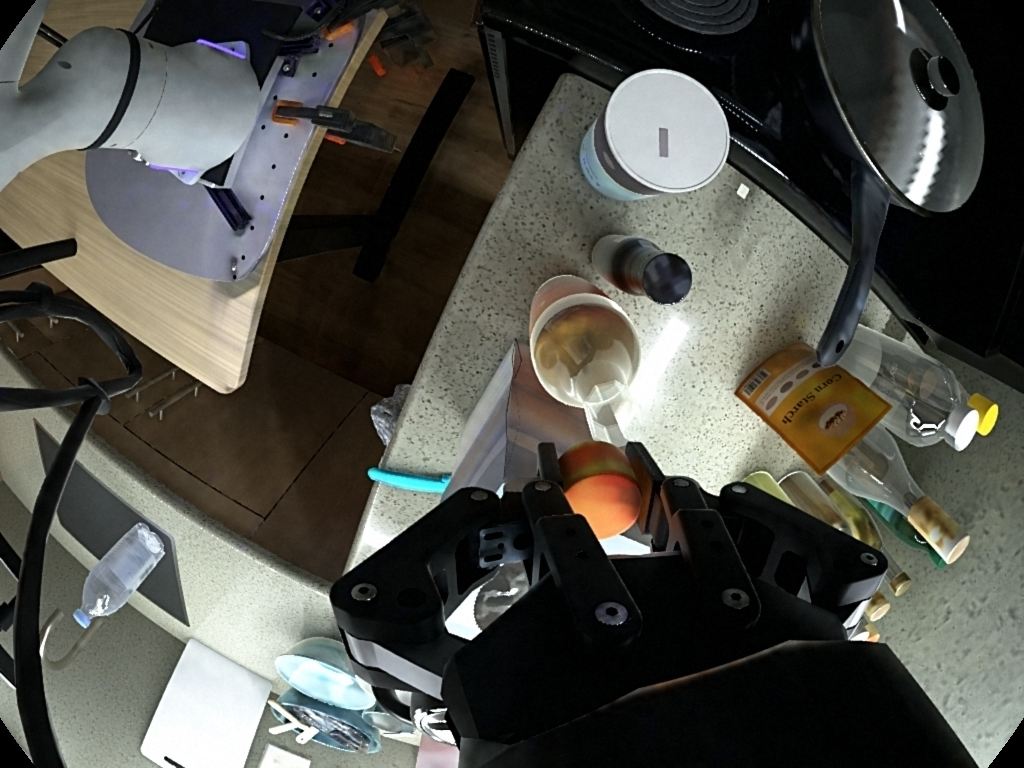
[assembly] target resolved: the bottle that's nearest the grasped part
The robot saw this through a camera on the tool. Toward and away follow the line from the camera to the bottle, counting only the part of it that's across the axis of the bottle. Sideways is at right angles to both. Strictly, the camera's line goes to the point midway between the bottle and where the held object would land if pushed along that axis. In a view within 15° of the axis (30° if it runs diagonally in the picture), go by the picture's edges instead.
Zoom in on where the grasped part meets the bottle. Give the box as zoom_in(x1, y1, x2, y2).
zoom_in(510, 360, 710, 560)
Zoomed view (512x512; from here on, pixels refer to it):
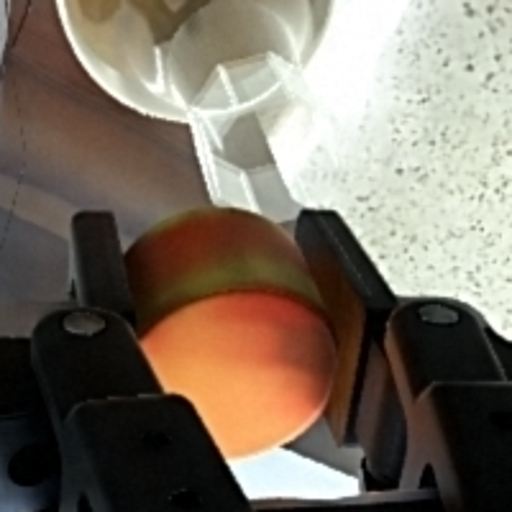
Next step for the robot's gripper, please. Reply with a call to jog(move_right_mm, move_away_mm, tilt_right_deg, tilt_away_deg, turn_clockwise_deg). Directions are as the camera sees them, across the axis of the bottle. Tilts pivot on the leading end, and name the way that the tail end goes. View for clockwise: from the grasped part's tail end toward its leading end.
jog(16.7, -4.5, 0, -1, 0)
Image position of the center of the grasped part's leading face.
(208, 289)
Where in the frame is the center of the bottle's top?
(275, 162)
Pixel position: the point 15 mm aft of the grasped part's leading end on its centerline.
(223, 348)
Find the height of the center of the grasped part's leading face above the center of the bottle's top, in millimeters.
23.0
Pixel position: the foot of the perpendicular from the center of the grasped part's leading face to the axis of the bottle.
(304, 230)
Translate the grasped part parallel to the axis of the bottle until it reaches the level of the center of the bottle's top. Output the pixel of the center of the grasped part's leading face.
(190, 215)
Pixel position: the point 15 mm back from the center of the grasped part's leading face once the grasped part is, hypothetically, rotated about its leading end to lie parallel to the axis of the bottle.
(221, 347)
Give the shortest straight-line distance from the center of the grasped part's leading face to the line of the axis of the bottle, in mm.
17.3
